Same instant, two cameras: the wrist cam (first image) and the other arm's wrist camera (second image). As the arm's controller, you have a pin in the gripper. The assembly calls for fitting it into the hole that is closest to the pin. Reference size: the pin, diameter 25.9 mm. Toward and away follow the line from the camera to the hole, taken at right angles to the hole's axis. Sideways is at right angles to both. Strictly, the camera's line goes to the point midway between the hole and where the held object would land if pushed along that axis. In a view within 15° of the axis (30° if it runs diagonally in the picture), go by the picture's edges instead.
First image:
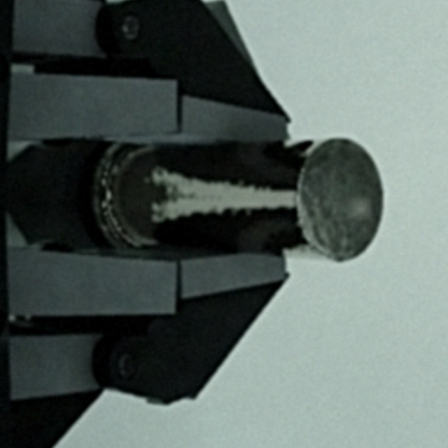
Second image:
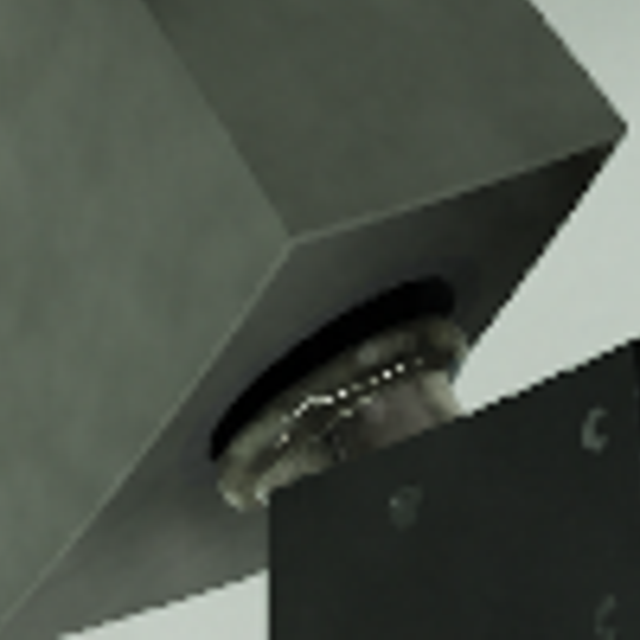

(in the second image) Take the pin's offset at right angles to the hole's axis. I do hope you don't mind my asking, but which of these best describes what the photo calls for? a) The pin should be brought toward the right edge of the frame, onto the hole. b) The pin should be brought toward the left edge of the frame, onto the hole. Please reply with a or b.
a
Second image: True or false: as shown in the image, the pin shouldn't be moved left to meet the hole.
True
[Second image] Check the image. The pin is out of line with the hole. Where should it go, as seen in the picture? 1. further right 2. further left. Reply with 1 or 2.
1
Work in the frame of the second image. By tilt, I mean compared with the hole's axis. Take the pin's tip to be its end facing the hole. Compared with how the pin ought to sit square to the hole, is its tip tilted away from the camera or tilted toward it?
Toward it
